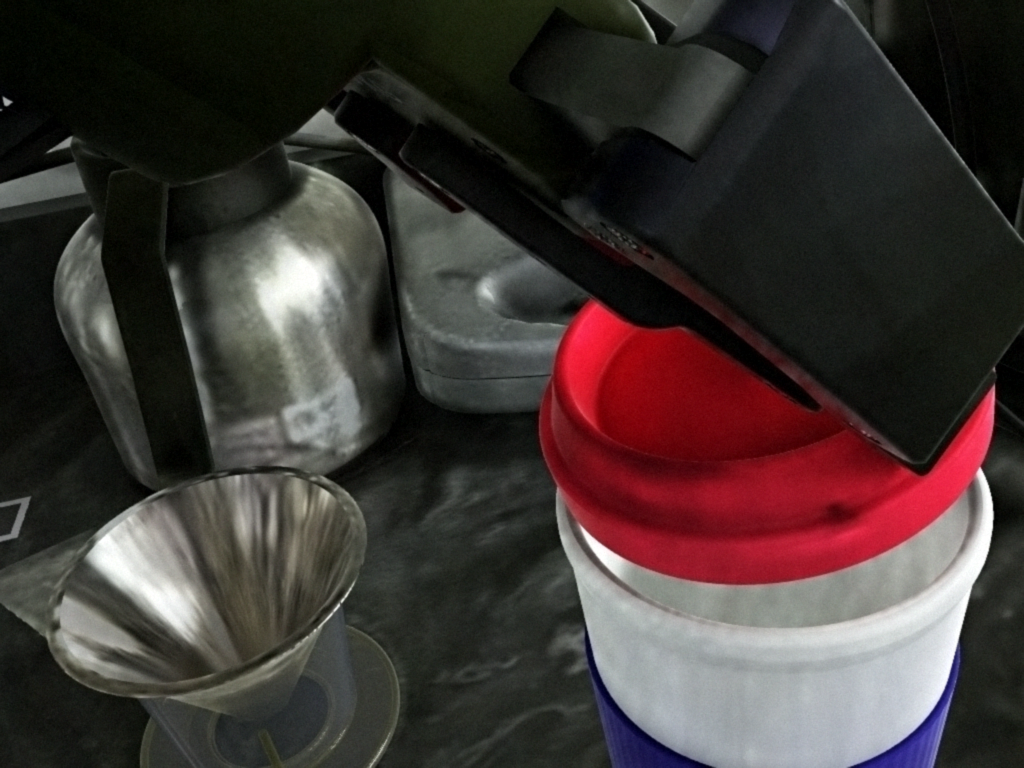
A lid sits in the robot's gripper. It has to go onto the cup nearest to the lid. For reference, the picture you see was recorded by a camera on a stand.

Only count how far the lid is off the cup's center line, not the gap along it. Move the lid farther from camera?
No
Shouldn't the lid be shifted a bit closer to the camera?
Yes
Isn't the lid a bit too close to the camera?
No
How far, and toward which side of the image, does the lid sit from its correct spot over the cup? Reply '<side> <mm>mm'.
left 0.9mm
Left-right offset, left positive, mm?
0.9 mm
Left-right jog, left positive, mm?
-0.9 mm
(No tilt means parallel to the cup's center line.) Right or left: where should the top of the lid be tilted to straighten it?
right
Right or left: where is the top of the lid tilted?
left
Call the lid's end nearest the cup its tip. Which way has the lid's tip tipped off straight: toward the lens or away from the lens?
Away from the lens, by 6°.
